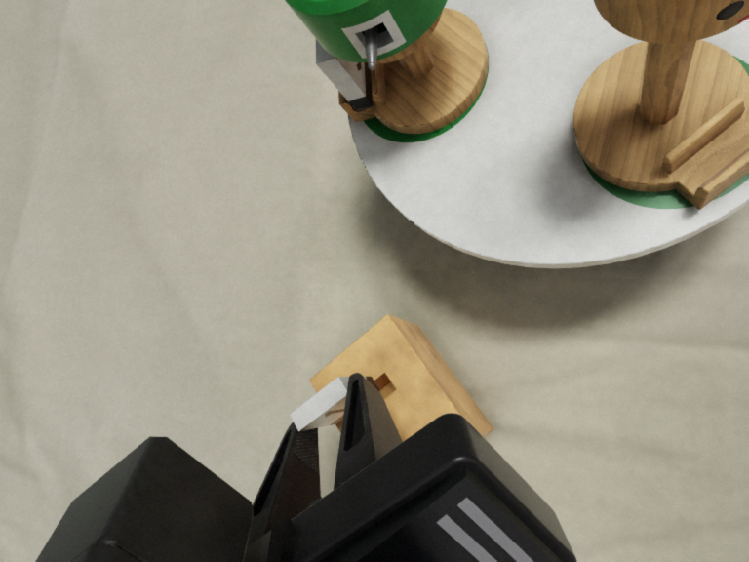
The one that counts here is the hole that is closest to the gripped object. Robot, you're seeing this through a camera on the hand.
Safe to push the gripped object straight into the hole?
No. Swing the gripped object's back end 2 degrees toward the top of the picture, pivoting on its leading end. Roll it 2 degrees counterclockwise, as seen from its back end. Move the gripped object 3.6 mm to the near side. Then guide it straight in.
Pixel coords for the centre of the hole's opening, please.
[367, 399]
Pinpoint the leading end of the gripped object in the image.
[355, 399]
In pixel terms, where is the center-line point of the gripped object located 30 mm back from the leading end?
[324, 403]
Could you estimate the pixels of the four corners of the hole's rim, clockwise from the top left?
[340, 408], [384, 372], [396, 389], [351, 426]
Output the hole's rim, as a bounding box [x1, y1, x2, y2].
[340, 372, 396, 426]
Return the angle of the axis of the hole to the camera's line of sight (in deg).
24 degrees
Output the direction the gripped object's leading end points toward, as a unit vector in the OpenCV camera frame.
[0.37, 0.16, 0.91]
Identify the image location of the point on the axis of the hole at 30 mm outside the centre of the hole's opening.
[337, 399]
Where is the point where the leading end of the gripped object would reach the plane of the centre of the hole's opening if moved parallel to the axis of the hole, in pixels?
[360, 399]
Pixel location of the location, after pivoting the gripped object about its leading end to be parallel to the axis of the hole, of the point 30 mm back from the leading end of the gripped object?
[322, 400]
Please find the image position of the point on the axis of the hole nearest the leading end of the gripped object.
[362, 399]
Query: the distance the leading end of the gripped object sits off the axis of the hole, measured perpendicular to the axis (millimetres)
3.6 mm
